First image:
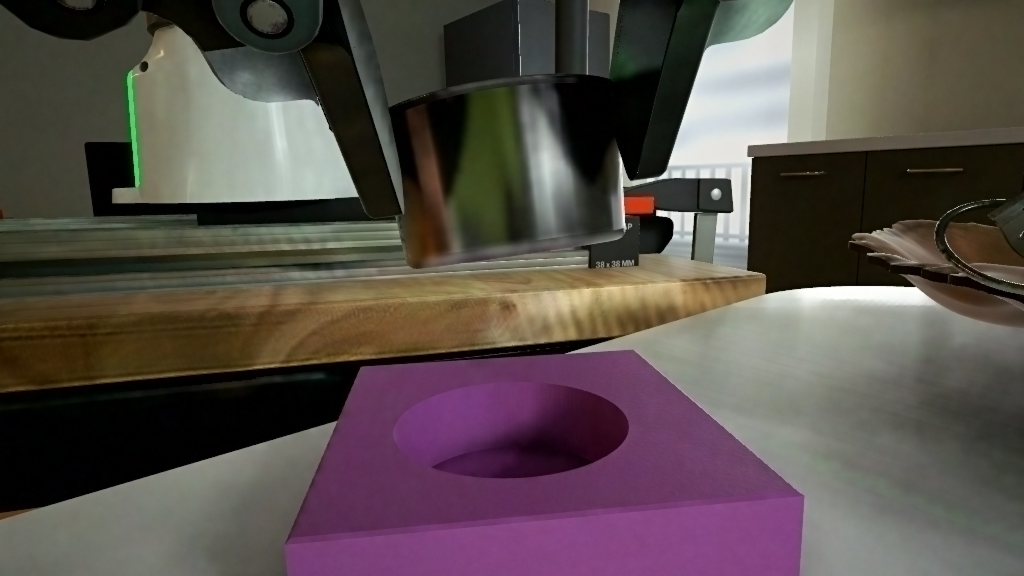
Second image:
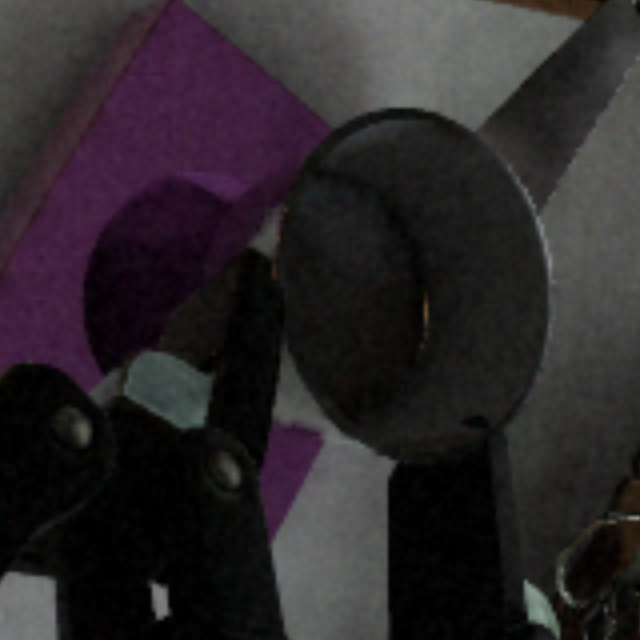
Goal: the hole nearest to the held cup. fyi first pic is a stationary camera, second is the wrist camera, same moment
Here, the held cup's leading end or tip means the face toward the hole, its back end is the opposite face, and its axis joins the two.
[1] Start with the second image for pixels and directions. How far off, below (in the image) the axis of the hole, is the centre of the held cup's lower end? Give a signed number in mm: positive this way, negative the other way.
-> -2.2

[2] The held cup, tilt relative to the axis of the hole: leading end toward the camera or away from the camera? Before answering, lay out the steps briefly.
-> Leading end at x=320, y=301
30 mm back along its center line: x=427, y=283
If it were straight, that would be at x=431, y=314
The difference has a component of 6.3 px toward the camera
At about 4.88 px/mm, that's 6.3 / 4.88 = 1.3 mm
Its back end leans asin(1.3 / 30) = 2° that way, so its leading end points away from the camera
Answer: Away

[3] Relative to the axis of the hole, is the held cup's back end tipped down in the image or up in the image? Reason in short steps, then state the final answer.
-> Leading end at x=320, y=301
30 mm back along its center line: x=427, y=283
If it were straight, that would be at x=431, y=314
The difference has a component of 29.7 px up in the image
At about 6.5 px/mm, that's 29.7 / 6.5 = 4.6 mm
Its back end leans asin(4.6 / 30) = 9° that way, so its leading end points down in the image
Answer: Up

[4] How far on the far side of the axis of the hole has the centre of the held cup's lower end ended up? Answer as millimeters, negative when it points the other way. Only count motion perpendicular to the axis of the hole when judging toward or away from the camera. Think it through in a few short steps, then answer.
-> The second image: leading end at x=320, y=301, hole at x=200, y=298
The first image: leading end at x=516, y=254, hole at x=511, y=420
Let g be the gap along the axis, d the offset away from the second image's camera, and s the offset downward in the second image
s ≈ -2.2 mm
In the second image it looks 21.1 mm out along the axis: 0.47 g + 0.88 d + 0.01 s = 21.1
In the first image it looks 35.9 mm out along the axis: 0.92 g + 0.2 d - 0.33 s = 35.9
Solving: g = 37.4 mm, d = 4.1 mm
Answer: 4.1
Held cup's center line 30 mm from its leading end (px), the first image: x=497, y=118
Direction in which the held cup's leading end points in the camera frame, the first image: [0.14, 0.99, 0.07]
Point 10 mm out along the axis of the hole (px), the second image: x=223, y=301
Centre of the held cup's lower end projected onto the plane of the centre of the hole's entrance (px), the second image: x=218, y=290
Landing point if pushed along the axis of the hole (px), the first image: x=521, y=413
